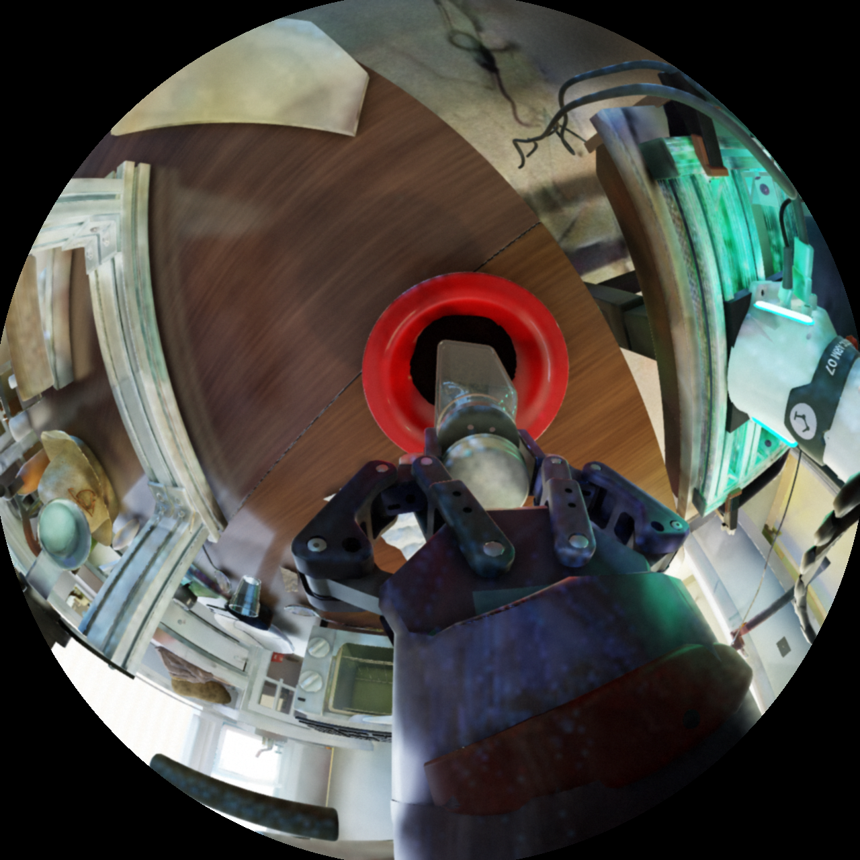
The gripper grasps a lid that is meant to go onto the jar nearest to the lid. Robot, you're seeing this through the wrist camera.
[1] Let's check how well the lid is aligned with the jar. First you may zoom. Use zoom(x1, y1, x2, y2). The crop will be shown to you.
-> zoom(390, 370, 570, 550)
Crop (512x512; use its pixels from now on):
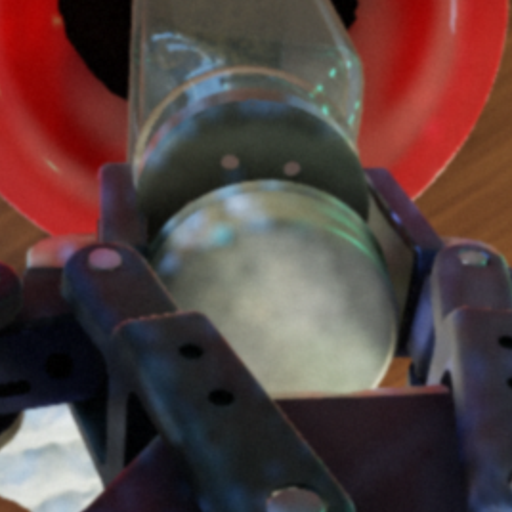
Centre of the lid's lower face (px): (265, 301)
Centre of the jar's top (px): (254, 216)
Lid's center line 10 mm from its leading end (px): (275, 333)
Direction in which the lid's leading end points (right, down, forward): [-0.01, -0.41, 0.91]
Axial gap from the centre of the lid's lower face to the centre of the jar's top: 5 mm
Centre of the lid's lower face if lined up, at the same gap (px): (258, 232)
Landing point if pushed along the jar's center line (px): (262, 284)
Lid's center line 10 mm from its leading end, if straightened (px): (273, 338)
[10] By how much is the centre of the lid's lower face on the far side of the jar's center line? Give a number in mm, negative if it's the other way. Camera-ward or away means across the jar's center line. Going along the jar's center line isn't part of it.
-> 15
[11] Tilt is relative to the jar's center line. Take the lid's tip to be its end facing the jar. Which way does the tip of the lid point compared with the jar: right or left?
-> Left
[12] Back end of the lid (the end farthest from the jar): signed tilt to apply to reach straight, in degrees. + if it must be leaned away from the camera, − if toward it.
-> 5.3°
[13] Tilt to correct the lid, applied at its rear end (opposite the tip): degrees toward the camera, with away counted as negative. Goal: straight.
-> -5.3°
